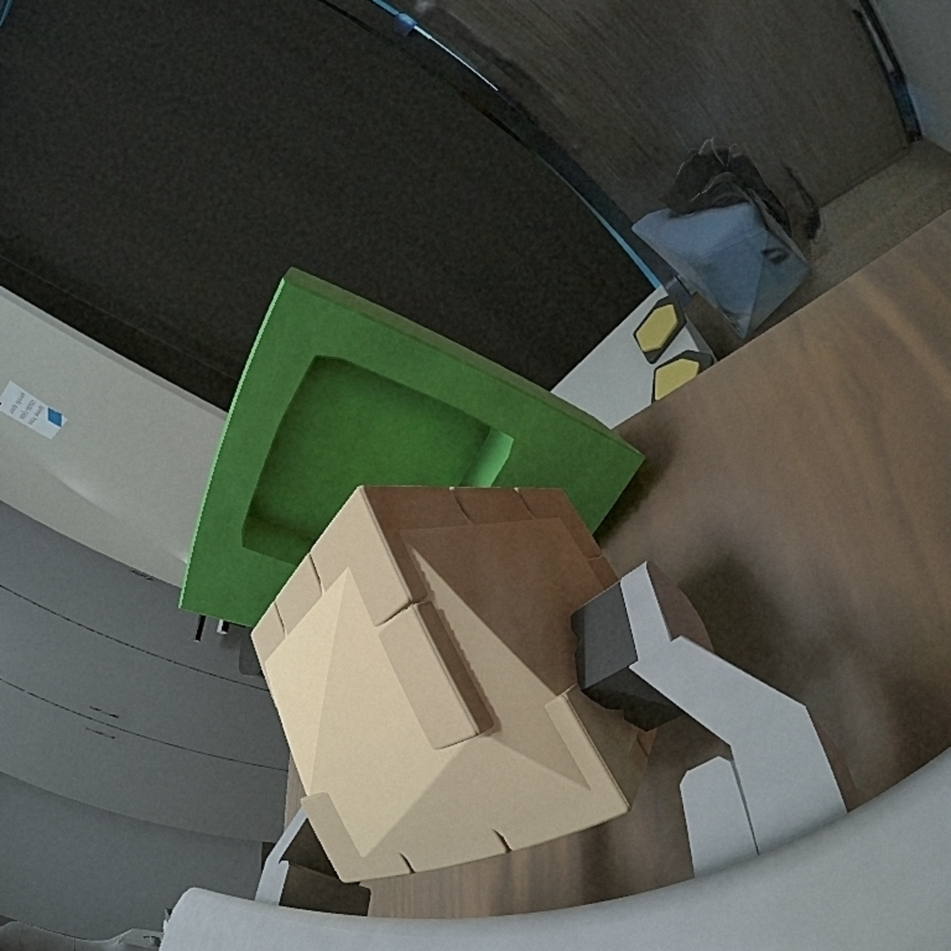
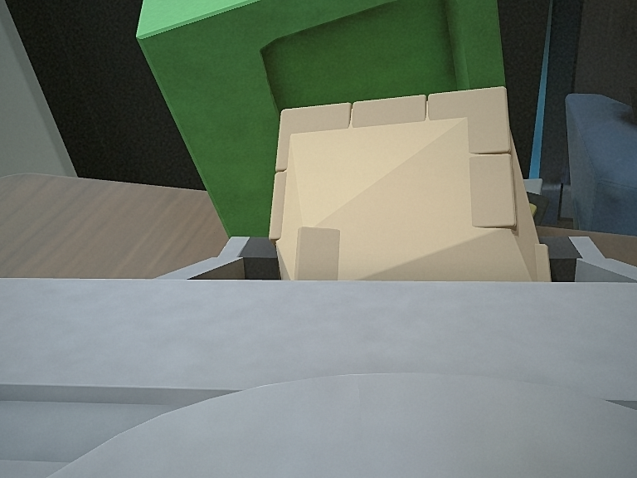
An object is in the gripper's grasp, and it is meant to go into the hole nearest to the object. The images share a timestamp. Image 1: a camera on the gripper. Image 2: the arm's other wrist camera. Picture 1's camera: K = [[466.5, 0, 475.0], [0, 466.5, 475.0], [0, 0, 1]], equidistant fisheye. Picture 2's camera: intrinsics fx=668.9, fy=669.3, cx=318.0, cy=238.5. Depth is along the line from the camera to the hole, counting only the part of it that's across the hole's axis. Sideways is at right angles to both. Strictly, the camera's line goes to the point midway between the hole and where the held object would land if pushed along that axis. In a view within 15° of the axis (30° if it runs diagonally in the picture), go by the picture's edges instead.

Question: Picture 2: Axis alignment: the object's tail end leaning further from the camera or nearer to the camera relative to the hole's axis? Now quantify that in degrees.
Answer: further, 21 degrees
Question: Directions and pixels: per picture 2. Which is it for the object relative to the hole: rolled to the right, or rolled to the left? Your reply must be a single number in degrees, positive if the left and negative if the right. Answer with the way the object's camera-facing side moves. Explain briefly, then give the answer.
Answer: Across its leading end, its midline runs from [308, 164] to [506, 148]
Matched to the hole, that would run from [308, 164] to [506, 148]
So it's rolled about 0°
Answer: 0
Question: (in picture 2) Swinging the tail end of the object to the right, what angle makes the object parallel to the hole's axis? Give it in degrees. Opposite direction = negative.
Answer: +21
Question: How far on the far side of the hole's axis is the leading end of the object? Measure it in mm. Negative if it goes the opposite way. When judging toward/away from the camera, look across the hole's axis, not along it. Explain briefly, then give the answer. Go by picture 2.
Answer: Picture 2: leading end at [403, 156], hole at [375, 105]
Picture 1: leading end at [404, 562], hole at [374, 493]
Let g be the gap along the axis, d the offset away from picture 2's camera, and s the offset to the right in picture 2
s ≈ 1.1 mm
In picture 2 it looks 16.1 mm out along the axis: 0.48 g + 0.87 d = 16.1
In picture 1 it looks 2.4 mm across the axis (right is positive): 0.9 d + 0.44 s = 2.4
Solving: g = 29.7 mm, d = 2.1 mm
Answer: +2.1
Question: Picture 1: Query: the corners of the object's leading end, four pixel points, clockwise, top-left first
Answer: [358, 482], [561, 486], [427, 600], [249, 633]
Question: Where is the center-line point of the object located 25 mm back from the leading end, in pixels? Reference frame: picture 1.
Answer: [456, 669]
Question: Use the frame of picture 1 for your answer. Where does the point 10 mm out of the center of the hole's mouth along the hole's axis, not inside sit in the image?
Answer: [379, 514]
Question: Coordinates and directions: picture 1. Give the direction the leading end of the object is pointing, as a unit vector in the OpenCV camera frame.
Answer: [-0.45, -0.79, 0.42]
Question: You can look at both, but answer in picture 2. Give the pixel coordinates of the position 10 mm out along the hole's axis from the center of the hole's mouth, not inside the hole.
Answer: [382, 120]
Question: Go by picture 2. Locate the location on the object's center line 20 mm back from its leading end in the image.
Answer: [403, 221]
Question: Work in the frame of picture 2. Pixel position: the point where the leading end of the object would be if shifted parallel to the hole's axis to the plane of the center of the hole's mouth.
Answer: [380, 109]
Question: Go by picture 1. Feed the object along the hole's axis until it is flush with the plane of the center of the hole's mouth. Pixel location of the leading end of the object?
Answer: [383, 491]
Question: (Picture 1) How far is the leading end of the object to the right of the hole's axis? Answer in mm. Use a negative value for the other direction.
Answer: +2.4
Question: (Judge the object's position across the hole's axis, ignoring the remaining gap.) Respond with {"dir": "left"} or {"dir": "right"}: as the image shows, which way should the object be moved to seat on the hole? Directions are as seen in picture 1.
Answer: {"dir": "left"}
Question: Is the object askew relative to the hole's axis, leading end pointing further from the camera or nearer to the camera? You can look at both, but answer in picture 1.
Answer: nearer
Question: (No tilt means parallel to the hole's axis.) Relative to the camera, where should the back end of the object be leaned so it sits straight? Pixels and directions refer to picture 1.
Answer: Toward the camera
